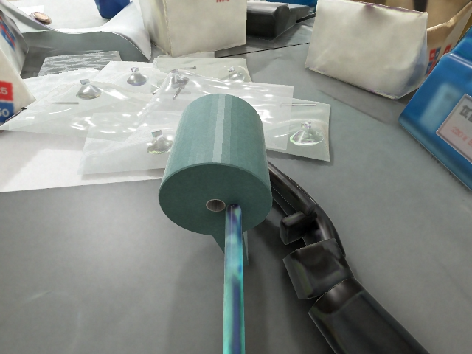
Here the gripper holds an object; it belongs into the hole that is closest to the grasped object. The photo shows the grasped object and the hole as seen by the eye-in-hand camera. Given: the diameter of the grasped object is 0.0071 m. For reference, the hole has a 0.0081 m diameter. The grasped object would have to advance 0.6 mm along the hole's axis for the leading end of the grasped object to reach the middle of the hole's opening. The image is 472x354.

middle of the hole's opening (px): (215, 205)
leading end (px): (233, 206)
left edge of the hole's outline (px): (206, 205)
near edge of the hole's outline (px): (215, 199)
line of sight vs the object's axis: 58 deg
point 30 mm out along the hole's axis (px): (211, 267)
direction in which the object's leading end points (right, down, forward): [-0.01, -0.78, 0.63]
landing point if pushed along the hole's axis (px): (233, 205)
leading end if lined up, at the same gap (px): (215, 206)
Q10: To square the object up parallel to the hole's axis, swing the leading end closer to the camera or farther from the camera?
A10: farther
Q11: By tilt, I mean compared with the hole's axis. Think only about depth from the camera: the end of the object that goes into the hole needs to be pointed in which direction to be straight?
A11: Away from the camera
